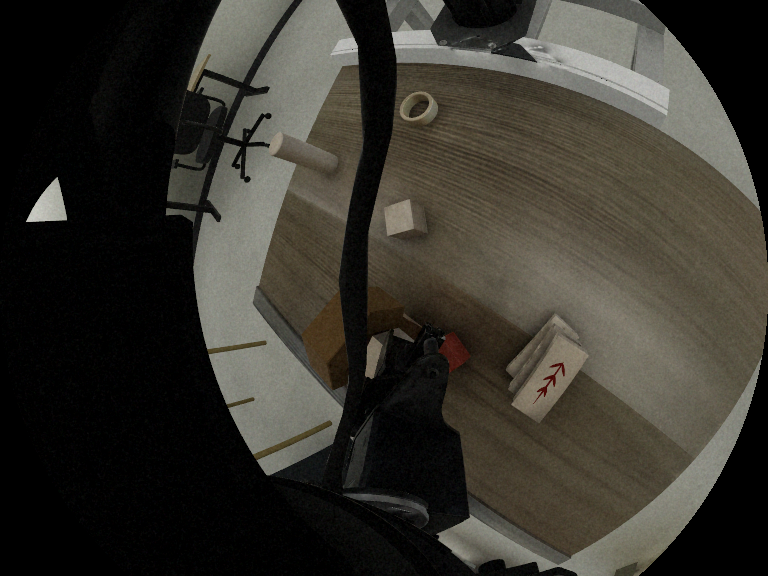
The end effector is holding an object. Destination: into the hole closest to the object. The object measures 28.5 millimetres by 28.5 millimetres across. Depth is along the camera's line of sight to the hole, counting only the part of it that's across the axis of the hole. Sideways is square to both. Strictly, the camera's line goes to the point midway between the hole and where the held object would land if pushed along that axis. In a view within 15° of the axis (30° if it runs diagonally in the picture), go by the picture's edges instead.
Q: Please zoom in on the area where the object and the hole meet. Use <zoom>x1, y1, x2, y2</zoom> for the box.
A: <zoom>330, 300, 430, 400</zoom>
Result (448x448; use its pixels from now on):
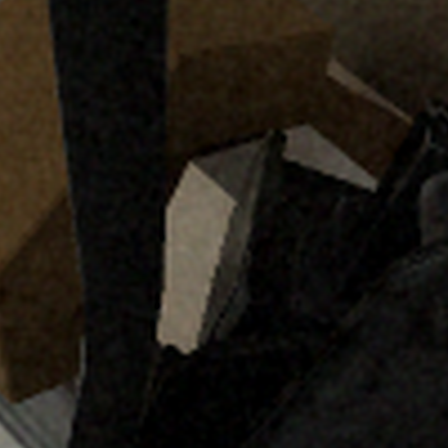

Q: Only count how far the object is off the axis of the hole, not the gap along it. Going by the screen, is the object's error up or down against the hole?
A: The error is up on the screen.

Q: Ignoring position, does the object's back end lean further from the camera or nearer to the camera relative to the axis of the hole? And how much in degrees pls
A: 0.5° nearer

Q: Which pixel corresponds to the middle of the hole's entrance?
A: [174, 223]

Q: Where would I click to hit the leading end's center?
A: [215, 212]

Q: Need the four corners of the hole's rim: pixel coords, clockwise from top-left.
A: [147, 161], [274, 126], [196, 272], [69, 321]

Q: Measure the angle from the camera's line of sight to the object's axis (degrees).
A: 67.9

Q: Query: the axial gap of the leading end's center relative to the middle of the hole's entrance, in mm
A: 4.8

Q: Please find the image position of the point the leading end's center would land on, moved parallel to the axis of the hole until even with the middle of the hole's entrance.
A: [193, 193]
